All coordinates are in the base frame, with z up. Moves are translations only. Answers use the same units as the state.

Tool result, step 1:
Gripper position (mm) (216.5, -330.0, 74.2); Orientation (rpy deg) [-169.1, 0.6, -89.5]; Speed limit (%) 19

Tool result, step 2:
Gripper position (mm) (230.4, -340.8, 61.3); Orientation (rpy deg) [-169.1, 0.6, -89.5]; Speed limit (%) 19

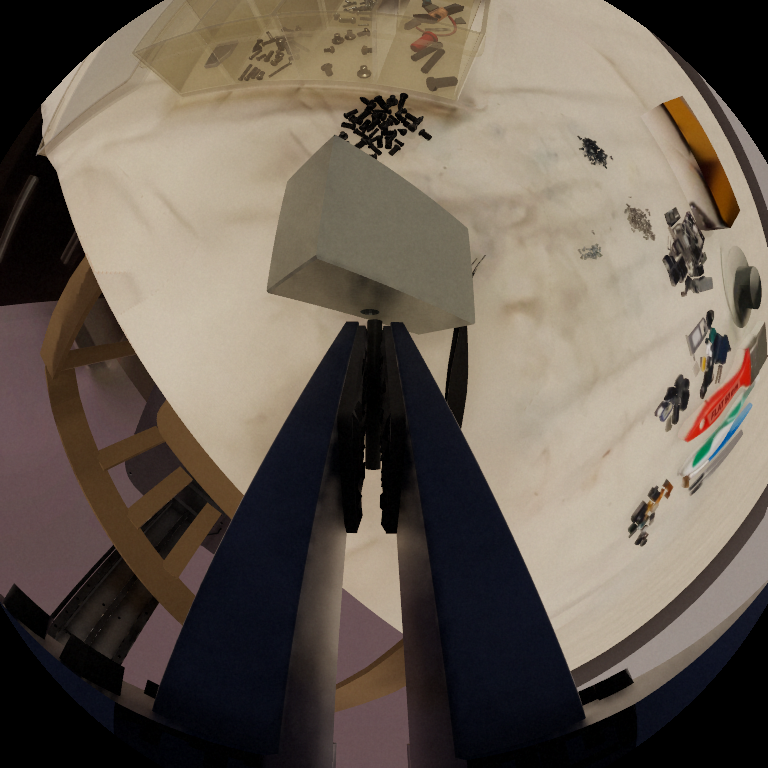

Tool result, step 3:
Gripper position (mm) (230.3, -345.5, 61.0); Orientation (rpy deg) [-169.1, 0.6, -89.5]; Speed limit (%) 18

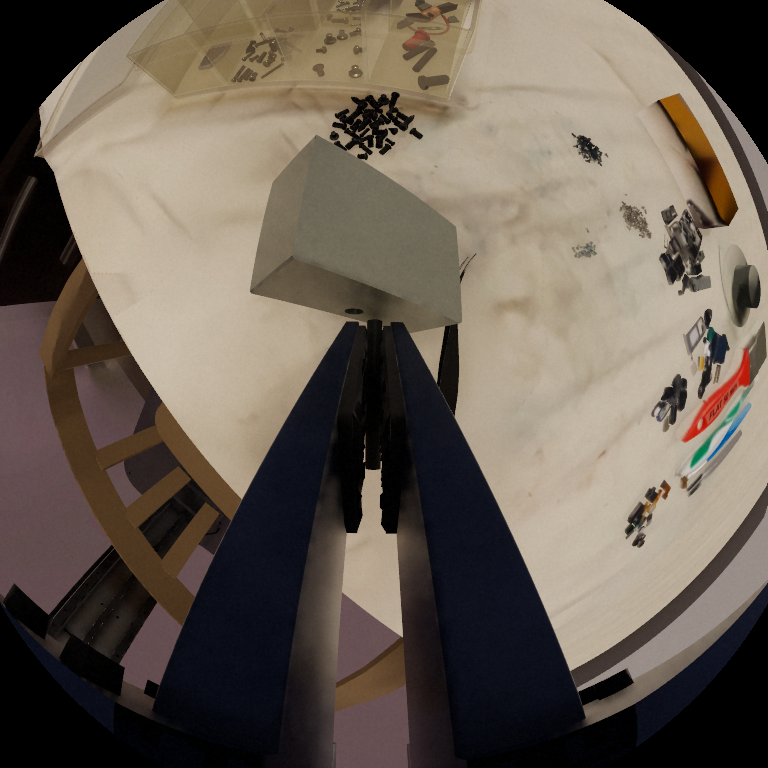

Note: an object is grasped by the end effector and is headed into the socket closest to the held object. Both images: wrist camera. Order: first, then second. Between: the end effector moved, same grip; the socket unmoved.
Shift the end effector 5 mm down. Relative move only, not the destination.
(0.0, 0.0, -5.0)
